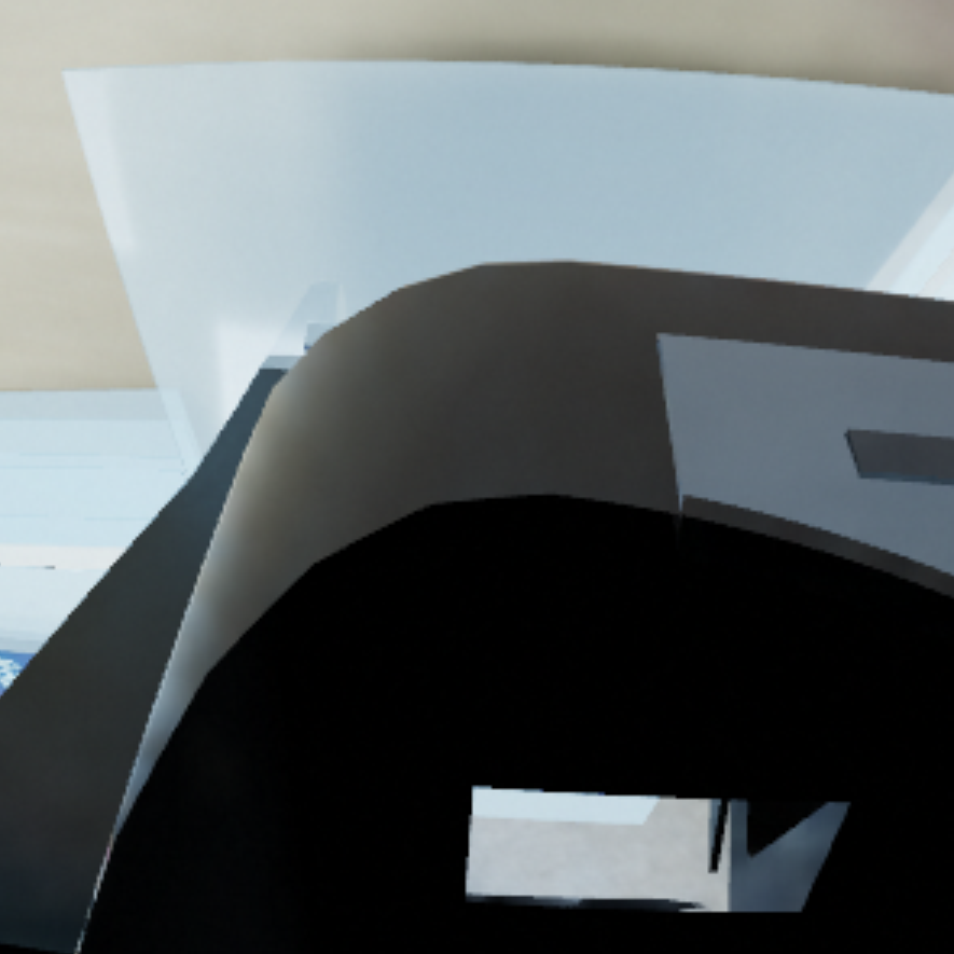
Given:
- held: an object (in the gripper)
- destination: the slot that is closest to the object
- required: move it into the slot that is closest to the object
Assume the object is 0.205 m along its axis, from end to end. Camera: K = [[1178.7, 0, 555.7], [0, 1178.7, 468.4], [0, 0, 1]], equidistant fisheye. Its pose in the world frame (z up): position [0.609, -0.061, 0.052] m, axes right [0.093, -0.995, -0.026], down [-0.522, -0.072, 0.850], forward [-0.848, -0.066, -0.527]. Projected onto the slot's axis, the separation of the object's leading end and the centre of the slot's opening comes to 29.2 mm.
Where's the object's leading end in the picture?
(477, 816)
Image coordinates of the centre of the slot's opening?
(551, 903)
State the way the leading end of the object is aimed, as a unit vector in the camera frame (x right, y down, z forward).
[-0.09, 0.53, 0.84]
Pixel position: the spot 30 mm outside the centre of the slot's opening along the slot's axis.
(554, 879)
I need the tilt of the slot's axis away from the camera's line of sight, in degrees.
10.7°
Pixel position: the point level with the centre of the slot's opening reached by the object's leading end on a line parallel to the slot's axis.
(482, 846)
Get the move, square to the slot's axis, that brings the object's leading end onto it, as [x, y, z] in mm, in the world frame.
[1.2, -17.5, 14.0]
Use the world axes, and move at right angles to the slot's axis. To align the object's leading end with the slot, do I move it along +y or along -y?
-y
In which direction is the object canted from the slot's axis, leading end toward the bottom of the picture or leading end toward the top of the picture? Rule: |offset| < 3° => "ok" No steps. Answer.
ok
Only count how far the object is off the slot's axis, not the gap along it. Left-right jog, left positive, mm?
-17.1 mm
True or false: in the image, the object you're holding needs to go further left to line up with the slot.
False
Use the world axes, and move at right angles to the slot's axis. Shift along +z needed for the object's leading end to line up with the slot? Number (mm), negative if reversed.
14.0
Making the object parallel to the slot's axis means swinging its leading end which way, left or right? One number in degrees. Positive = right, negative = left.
3.9
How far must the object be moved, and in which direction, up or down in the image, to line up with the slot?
14.5 mm down
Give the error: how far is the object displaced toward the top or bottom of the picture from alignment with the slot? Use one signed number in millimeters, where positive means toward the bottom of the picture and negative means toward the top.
-14.5 mm
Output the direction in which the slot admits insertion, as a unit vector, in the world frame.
[-1.00, -0.07, 0.00]
